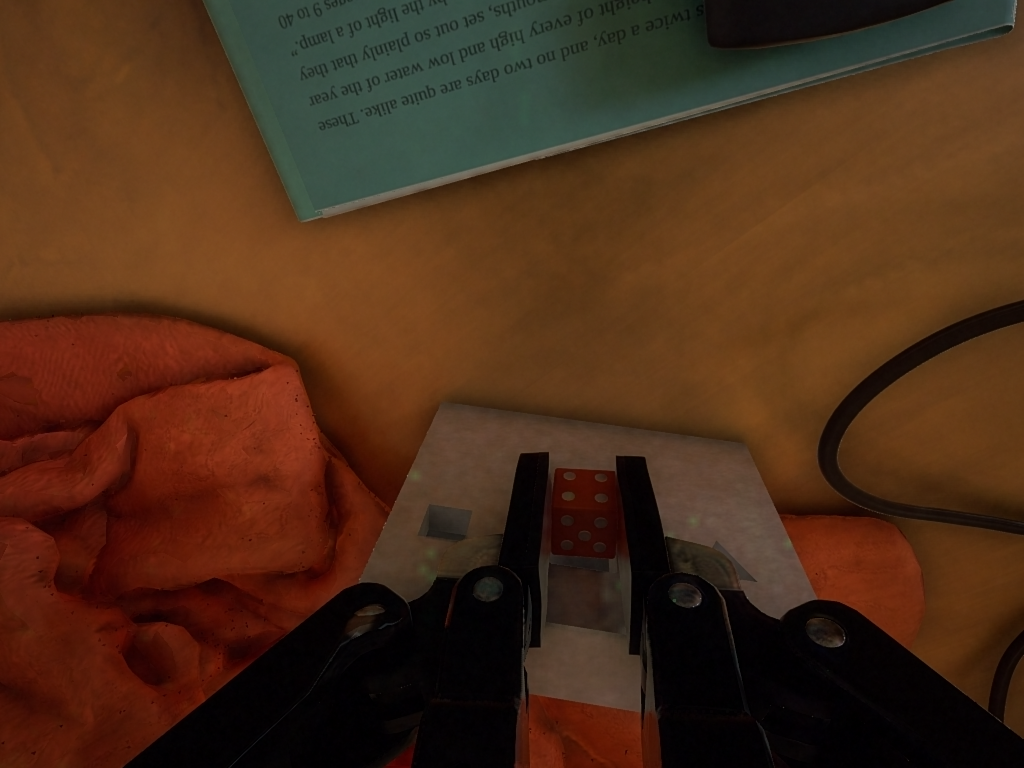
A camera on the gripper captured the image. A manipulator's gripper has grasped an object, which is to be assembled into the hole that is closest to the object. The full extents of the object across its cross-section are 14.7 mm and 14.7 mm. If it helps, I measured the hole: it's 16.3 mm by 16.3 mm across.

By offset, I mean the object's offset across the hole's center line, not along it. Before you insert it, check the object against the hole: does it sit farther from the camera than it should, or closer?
Closer
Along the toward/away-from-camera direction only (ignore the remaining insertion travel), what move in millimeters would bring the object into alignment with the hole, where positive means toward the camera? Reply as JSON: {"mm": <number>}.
{"mm": -2}
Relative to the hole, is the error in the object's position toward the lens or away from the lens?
Toward the lens
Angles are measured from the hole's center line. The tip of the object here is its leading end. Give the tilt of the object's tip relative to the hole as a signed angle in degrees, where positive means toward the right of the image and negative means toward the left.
+7°
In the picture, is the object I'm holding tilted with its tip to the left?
No
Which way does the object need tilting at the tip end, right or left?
Left
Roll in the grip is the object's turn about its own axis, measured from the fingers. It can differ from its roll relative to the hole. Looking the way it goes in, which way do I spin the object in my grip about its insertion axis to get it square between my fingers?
Counterclockwise
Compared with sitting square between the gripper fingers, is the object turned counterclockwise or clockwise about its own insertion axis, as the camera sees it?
Clockwise
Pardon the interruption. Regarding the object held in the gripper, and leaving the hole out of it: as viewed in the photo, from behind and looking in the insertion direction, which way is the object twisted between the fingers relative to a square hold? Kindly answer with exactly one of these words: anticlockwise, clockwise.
clockwise
